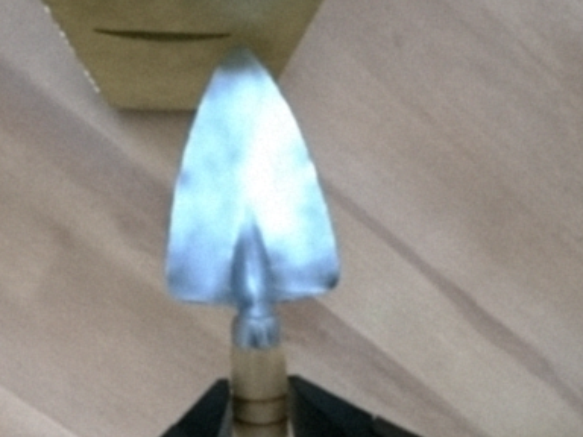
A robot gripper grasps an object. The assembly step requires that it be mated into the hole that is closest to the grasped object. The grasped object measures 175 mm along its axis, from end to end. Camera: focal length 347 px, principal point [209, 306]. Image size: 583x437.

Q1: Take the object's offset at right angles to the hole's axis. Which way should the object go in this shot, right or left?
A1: It should go left.
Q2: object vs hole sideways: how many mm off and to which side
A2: 22 mm, right
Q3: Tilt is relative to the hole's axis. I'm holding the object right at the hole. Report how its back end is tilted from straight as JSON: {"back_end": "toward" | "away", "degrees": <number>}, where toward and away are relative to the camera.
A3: {"back_end": "toward", "degrees": 7}
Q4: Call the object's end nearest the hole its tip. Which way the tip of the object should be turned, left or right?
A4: It should be turned to the right.
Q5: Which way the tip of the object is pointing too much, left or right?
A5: It points too much to the left.
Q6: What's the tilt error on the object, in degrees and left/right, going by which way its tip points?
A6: 3° left
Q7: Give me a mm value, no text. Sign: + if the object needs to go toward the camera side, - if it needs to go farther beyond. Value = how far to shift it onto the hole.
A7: -3
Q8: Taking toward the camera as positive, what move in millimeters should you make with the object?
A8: -3 mm
